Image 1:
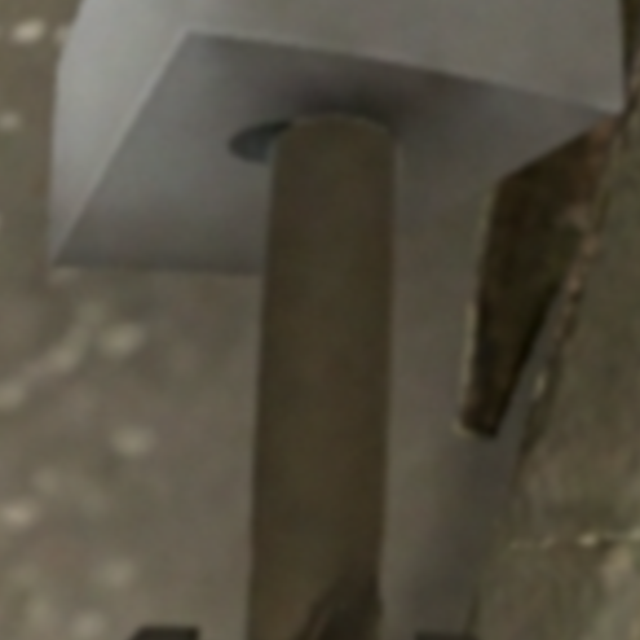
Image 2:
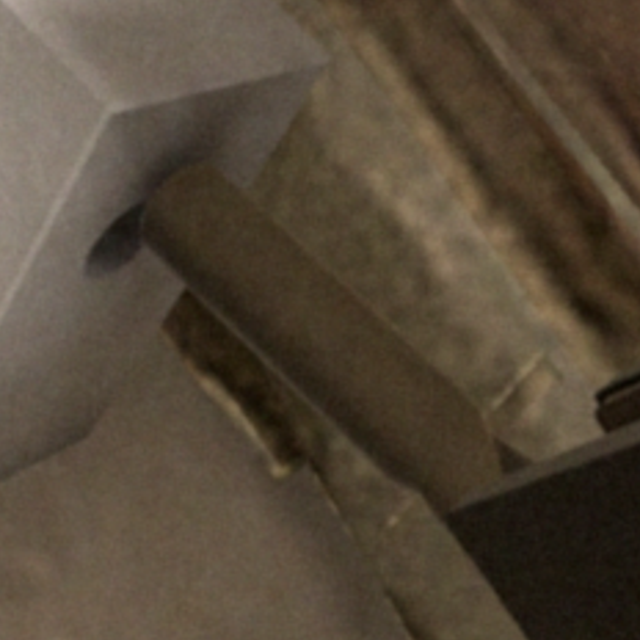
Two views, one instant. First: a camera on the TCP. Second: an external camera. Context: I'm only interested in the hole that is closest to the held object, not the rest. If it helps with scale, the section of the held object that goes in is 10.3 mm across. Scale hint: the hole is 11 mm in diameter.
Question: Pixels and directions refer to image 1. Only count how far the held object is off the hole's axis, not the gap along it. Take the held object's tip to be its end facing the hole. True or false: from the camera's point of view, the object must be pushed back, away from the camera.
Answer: True
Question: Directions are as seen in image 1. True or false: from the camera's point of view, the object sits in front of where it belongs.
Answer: True
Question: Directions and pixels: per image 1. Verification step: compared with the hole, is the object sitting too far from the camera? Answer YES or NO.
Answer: NO
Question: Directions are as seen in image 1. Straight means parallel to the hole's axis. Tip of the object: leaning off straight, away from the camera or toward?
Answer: Away
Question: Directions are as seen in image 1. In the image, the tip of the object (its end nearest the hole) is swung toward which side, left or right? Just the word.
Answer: right
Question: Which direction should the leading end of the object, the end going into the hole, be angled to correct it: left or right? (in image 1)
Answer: left
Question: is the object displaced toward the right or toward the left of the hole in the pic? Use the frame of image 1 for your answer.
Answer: toward the right
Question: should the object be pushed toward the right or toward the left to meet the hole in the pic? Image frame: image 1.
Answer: toward the left
